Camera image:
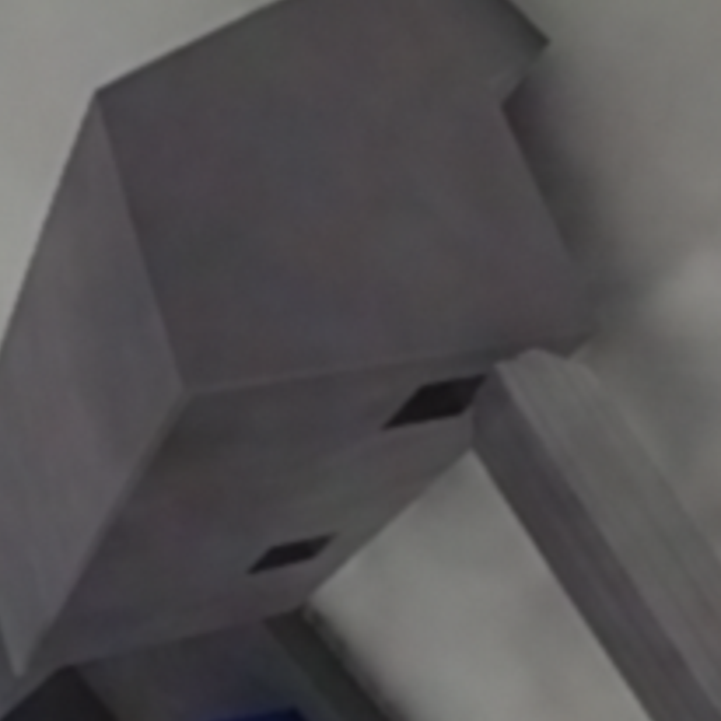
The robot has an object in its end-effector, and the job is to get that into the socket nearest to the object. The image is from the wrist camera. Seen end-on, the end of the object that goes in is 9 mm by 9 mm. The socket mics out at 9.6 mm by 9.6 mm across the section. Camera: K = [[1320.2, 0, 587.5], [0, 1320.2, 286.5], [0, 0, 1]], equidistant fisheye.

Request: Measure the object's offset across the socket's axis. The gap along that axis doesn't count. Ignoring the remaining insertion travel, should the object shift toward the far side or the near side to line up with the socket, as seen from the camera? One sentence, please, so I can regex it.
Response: It should shift toward the far side.
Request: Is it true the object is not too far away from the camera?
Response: Yes
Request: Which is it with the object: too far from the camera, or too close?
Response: Too close to the camera, 10.5 mm.
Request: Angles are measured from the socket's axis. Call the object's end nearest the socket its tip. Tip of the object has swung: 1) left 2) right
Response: 1
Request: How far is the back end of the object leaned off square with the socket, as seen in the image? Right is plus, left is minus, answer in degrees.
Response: 10°
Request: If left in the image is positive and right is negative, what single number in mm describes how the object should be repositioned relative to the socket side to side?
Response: +6.3 mm
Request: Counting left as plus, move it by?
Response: 6.3 mm
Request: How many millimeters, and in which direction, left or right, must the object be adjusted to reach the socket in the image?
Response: 6.3 mm, left
